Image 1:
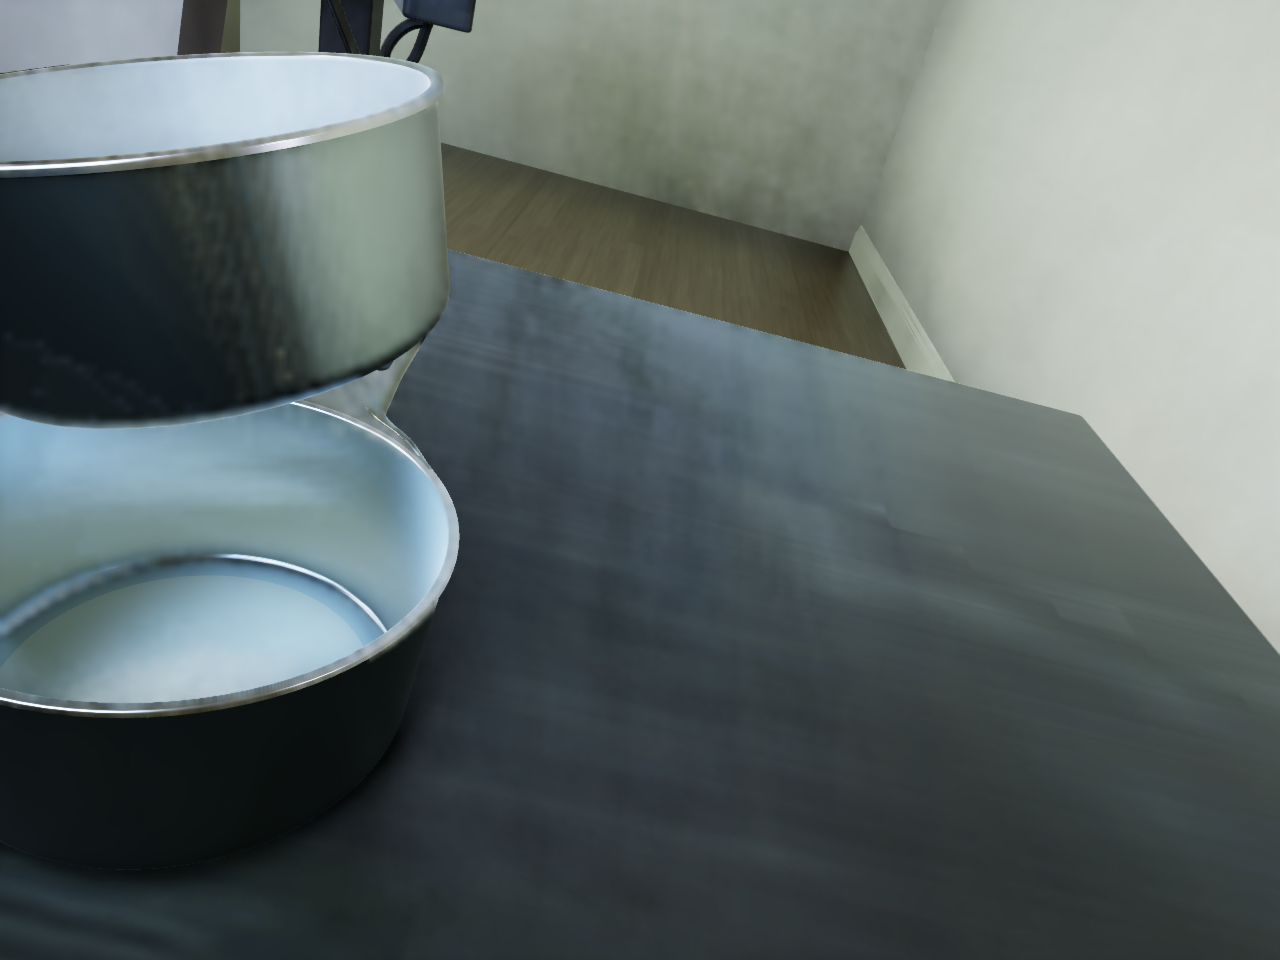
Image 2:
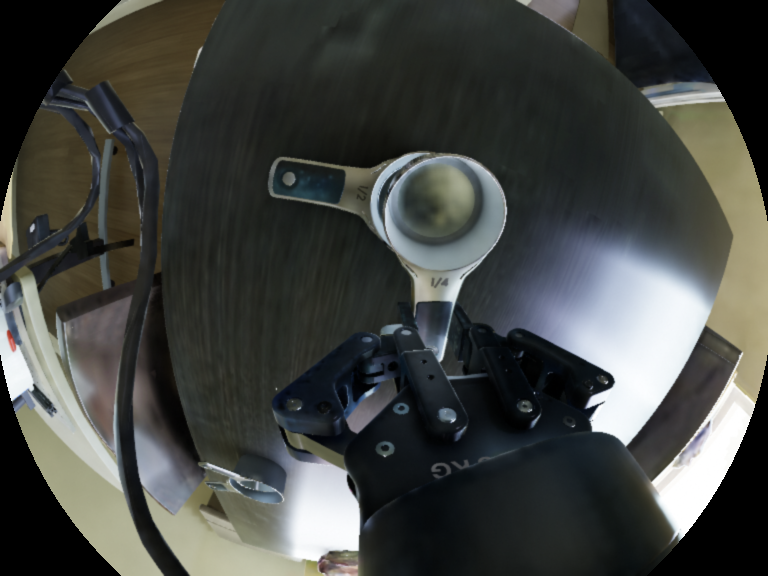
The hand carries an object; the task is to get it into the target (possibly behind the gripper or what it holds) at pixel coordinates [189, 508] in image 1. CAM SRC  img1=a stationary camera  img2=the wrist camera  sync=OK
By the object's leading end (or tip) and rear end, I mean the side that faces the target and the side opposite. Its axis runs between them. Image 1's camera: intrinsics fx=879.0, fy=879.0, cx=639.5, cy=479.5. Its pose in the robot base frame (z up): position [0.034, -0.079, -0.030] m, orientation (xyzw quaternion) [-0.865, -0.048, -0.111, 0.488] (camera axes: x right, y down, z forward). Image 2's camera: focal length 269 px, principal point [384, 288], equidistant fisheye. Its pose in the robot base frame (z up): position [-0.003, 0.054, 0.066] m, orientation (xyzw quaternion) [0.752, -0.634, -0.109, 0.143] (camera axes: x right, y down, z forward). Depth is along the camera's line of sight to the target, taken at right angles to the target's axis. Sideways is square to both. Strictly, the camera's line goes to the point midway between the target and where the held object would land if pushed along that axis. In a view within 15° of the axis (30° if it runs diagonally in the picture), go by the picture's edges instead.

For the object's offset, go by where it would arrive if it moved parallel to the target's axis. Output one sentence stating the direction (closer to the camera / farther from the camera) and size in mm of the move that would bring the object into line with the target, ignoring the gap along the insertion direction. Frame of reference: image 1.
Move it 2.0 mm farther from the camera.
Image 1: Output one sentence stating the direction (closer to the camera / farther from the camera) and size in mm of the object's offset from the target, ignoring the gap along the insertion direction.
The object is 2.0 mm closer to the camera.
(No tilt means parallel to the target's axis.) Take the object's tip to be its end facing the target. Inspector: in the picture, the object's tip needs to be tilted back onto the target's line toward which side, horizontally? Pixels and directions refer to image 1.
Left
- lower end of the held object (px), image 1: [226, 324]
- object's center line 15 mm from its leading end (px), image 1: [188, 198]
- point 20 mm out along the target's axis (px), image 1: [186, 378]
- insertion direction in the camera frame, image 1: [-0.24, 0.83, 0.50]
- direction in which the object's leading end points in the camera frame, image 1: [0.02, 0.83, 0.55]
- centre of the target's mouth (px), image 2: [425, 206]
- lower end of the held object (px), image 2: [436, 201]
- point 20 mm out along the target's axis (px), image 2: [431, 208]
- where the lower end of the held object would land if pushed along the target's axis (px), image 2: [427, 199]
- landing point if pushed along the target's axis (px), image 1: [225, 516]
